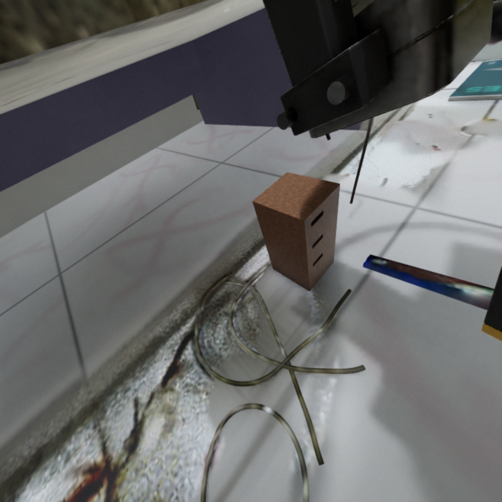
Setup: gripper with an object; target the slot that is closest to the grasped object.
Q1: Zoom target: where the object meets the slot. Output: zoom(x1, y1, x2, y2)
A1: zoom(280, 140, 480, 340)
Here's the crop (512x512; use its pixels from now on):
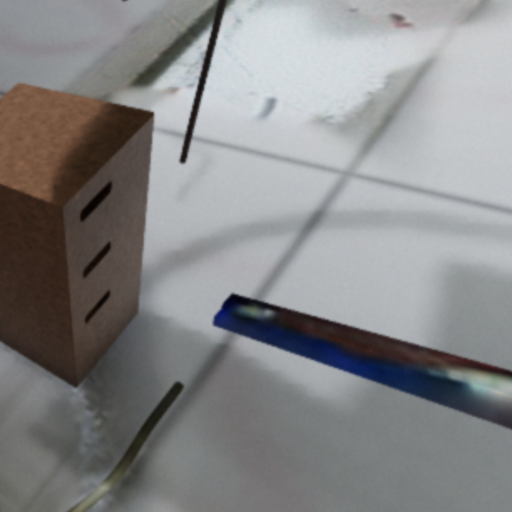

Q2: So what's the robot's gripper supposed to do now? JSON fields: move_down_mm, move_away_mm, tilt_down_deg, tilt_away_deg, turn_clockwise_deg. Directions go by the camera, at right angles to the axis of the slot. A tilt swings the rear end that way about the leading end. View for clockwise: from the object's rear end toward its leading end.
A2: {"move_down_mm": 1.0, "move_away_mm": 2.1, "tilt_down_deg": 6, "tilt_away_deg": 7, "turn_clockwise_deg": -15}
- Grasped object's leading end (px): [221, 308]
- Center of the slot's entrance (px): [97, 259]
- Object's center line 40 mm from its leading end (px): [468, 385]
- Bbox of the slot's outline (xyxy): [82, 239, 110, 280]
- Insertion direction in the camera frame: [-0.69, -0.41, 0.60]
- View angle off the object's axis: 73.9 deg
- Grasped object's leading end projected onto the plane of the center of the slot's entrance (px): [95, 255]
